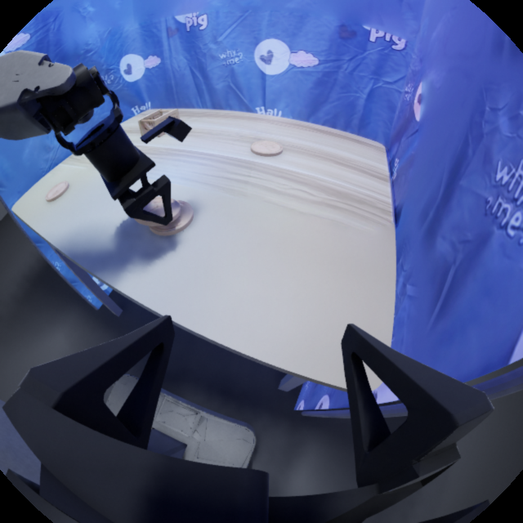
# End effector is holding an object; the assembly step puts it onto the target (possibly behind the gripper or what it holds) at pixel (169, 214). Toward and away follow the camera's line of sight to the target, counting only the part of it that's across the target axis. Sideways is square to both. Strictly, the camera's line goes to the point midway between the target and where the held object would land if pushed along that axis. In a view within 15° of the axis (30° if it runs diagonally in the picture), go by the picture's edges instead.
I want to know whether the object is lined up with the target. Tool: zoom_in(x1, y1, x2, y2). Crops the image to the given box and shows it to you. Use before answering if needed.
zoom_in(100, 170, 210, 280)
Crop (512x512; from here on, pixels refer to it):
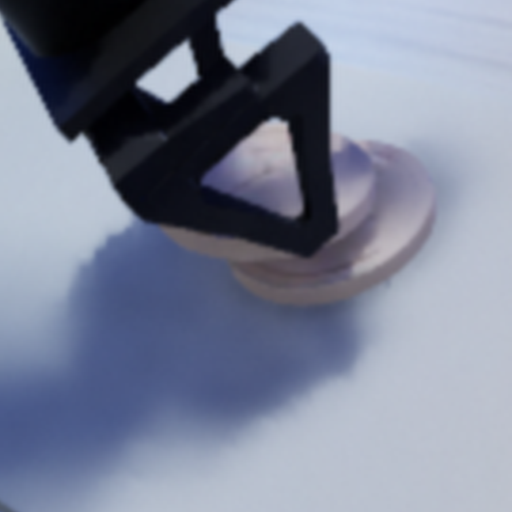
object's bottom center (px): (264, 197)
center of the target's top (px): (325, 208)
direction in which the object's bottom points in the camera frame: [-0.21, 0.72, 0.66]
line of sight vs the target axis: 51.5°
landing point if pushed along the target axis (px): (273, 221)
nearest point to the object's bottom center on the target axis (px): (318, 183)

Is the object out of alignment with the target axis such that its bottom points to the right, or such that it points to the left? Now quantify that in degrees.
left, 14.1°

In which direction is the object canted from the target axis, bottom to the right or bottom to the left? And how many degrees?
left, 14.1°

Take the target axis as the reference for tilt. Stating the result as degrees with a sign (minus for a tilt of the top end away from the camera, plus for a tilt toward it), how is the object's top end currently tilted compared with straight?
-4.9°

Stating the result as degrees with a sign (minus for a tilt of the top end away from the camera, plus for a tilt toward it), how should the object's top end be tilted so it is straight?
+4.9°
